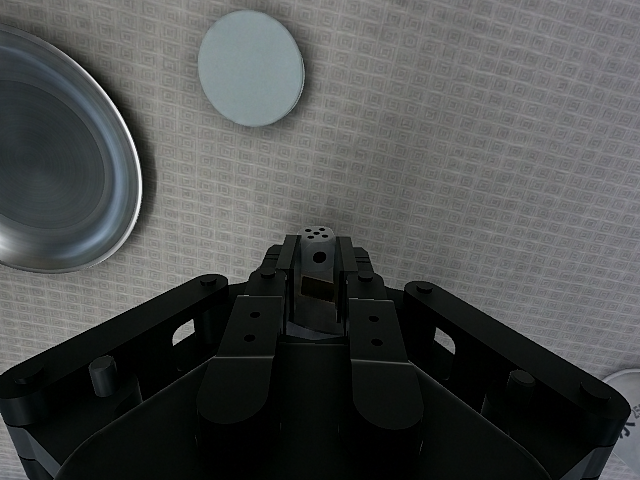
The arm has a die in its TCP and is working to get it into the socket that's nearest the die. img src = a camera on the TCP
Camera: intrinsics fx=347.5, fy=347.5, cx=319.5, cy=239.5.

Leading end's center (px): [315, 263]
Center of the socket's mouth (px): [320, 289]
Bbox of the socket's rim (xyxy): [300, 275, 339, 303]
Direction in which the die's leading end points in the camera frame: [-0.02, 0.87, 0.49]
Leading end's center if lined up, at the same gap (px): [326, 268]
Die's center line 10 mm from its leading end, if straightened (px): [321, 245]
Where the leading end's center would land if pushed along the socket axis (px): [309, 284]

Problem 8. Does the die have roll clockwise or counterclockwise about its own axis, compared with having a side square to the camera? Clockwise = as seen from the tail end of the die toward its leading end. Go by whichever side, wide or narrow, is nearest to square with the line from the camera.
Counterclockwise

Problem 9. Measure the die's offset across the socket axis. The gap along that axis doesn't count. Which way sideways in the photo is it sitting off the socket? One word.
left

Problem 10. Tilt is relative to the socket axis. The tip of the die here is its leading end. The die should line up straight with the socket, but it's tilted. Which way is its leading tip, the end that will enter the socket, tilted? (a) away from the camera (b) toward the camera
a

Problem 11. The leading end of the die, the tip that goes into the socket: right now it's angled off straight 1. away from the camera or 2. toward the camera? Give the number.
1

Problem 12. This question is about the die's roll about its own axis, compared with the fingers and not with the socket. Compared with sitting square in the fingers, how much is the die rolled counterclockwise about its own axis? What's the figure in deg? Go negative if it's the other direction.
13

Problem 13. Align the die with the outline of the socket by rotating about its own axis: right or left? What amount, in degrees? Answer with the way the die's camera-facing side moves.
13° left

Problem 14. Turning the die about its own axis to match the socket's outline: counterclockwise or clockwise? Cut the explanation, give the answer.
Clockwise
